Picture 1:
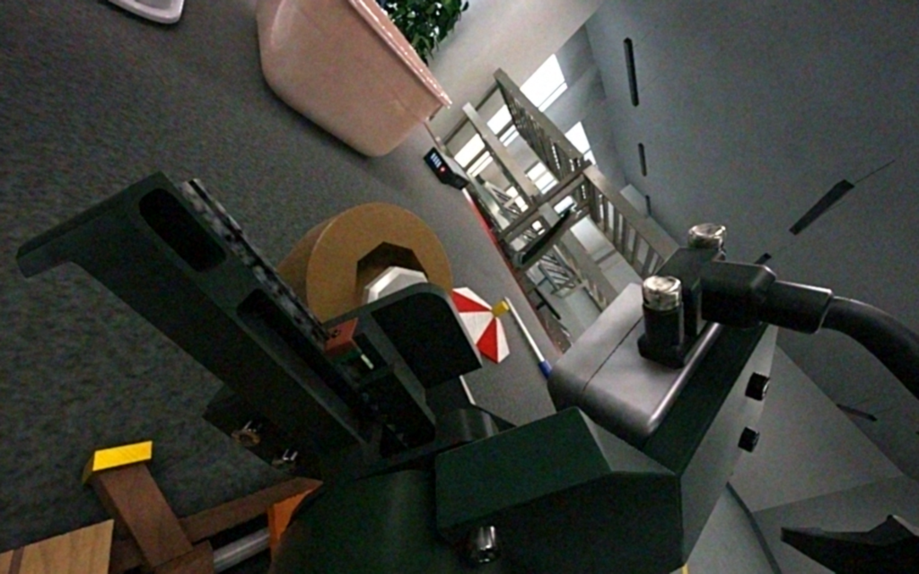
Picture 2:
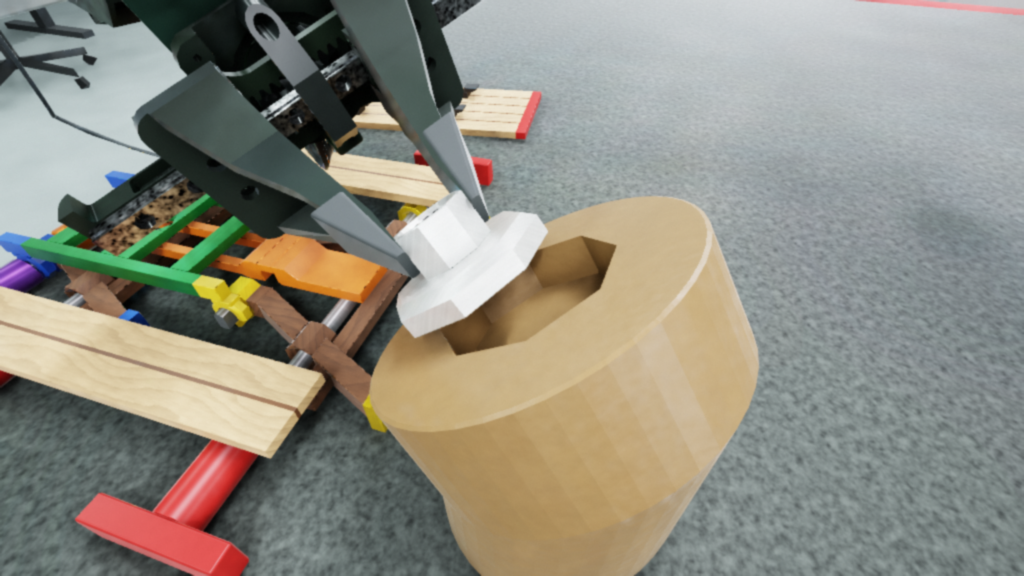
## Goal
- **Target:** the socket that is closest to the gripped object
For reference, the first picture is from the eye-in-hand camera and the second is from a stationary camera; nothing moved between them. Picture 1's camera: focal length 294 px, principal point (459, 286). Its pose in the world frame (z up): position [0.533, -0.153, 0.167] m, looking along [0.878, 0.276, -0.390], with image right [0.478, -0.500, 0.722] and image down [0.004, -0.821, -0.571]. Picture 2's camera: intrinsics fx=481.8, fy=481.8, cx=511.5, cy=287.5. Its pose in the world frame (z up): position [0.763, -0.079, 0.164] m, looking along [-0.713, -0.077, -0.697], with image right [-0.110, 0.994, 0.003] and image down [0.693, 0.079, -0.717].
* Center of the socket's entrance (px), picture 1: (395, 286)
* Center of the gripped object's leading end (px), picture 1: (397, 309)
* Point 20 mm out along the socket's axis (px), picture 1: (416, 284)
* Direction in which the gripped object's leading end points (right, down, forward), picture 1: [-0.73, -0.06, 0.68]
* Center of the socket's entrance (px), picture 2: (524, 289)
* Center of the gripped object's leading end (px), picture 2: (475, 278)
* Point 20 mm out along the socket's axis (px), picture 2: (488, 227)
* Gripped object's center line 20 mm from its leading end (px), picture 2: (432, 223)
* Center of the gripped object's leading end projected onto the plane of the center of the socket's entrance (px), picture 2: (487, 297)
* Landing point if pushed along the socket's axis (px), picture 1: (391, 309)
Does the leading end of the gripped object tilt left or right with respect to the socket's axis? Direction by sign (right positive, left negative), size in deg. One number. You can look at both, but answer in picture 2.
6
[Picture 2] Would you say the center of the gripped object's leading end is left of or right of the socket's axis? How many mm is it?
Left, 10 mm
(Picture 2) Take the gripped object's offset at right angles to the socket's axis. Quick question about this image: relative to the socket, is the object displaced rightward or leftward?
It's displaced leftward.
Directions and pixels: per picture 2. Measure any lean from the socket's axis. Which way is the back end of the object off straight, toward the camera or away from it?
Away from the camera, by 3°.
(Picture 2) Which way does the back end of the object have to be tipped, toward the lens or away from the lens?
Toward the lens
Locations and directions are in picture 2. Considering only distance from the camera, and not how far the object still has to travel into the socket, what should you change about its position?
Move it closer to the camera
